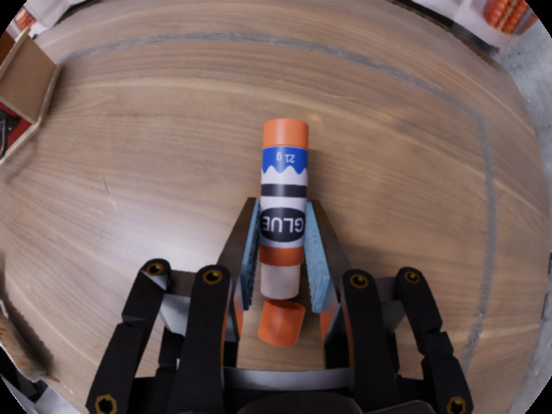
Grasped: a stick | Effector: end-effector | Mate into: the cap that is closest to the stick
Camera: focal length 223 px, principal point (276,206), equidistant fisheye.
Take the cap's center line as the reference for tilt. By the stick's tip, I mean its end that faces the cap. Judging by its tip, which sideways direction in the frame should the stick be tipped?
Left

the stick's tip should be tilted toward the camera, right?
yes

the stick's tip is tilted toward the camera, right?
no

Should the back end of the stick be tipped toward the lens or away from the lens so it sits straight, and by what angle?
Away from the lens, 16°

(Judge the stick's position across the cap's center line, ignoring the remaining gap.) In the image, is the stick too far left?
Yes

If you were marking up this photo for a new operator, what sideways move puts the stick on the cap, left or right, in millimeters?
Right, 5.6 mm

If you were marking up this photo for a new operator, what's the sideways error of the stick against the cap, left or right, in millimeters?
Left, 5.6 mm
